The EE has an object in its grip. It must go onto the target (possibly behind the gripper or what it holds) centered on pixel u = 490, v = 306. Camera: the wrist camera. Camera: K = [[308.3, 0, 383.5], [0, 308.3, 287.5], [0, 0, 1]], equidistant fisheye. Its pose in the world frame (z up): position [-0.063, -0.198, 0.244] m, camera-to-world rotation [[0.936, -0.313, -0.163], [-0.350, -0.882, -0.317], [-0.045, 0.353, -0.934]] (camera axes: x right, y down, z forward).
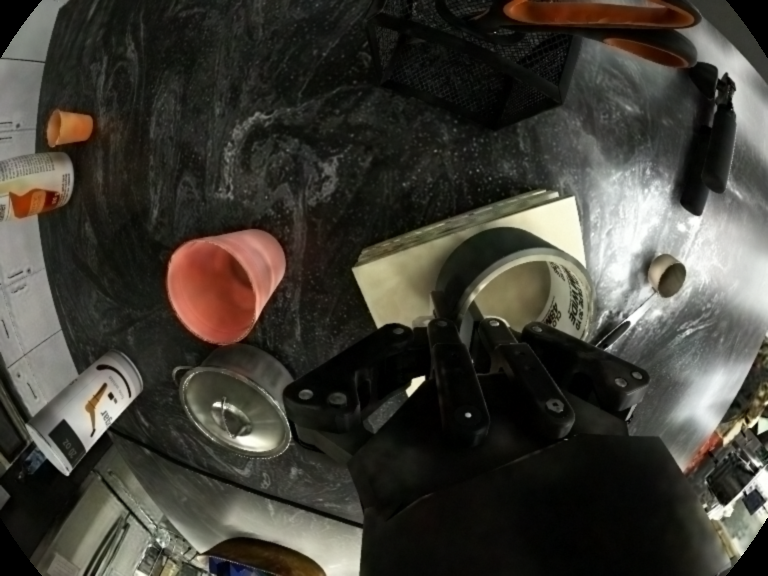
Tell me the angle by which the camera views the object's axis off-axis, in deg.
30.1 degrees

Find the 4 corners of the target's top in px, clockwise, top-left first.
[350, 268], [575, 194], [591, 335], [407, 398]

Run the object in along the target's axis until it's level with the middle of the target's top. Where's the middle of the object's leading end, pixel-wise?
[498, 290]

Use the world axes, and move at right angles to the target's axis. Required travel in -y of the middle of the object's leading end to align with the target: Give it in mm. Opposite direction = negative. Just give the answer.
+10

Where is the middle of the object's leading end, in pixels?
[500, 292]

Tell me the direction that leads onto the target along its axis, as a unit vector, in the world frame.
[0.00, 0.00, -1.00]

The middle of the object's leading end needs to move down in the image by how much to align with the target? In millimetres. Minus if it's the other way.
+12

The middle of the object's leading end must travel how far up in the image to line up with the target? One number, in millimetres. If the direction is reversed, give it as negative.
-12

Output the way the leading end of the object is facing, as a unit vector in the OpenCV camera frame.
[0.03, -0.38, 0.93]

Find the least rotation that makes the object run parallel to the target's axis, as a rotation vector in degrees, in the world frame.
[-2, 0, 0]

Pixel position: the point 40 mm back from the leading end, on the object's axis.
[522, 320]

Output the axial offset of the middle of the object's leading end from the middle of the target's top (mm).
3 mm
